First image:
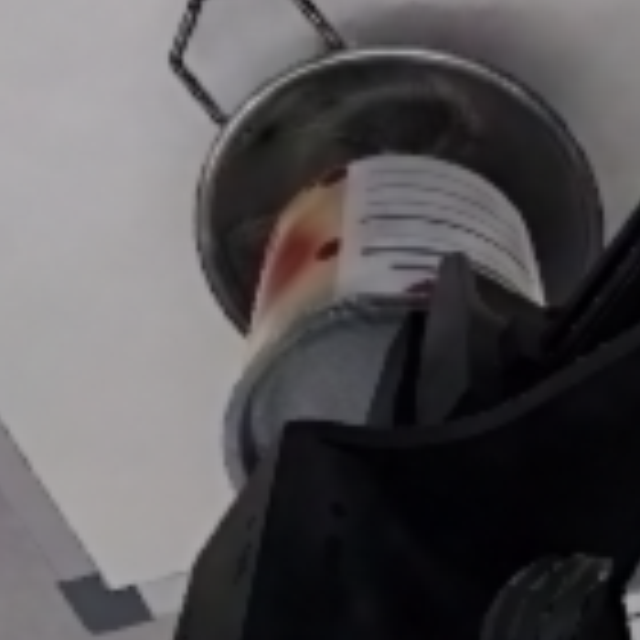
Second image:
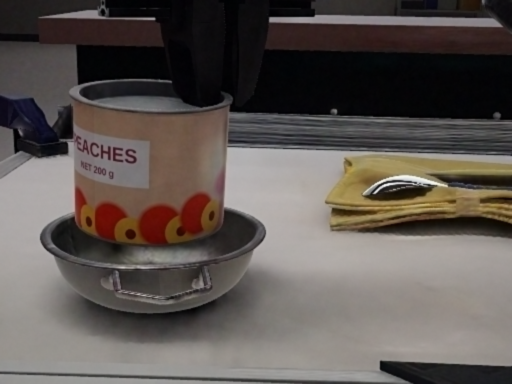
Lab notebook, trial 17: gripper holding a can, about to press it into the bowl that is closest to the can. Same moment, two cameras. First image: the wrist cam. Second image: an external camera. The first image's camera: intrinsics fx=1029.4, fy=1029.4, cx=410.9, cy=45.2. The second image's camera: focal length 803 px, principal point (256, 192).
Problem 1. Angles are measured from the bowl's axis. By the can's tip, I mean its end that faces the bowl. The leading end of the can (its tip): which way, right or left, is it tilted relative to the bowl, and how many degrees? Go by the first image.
Left, 4°

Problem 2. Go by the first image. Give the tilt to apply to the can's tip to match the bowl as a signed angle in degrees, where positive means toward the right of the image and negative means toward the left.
+4°

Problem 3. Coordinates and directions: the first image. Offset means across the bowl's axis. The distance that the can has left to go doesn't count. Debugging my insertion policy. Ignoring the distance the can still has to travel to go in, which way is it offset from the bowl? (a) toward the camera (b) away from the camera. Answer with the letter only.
b

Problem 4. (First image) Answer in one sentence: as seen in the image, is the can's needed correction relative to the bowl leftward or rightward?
Its needed correction is leftward.

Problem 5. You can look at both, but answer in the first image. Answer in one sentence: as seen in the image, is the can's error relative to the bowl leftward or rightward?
Its error is rightward.
